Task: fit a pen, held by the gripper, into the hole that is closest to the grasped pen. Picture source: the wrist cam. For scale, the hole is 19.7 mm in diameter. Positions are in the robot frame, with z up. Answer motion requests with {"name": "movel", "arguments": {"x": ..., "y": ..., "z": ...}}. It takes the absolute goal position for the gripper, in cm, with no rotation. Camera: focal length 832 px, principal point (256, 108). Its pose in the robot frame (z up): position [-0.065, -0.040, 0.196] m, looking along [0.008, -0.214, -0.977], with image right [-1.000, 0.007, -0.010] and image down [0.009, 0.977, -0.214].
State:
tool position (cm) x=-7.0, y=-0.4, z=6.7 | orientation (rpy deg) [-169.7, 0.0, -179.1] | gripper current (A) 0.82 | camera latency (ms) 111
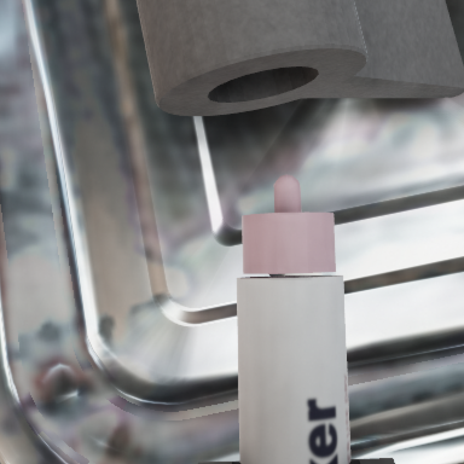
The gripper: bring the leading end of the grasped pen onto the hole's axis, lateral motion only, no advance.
{"name": "movel", "arguments": {"x": -7.0, "y": -0.4, "z": 5.5}}
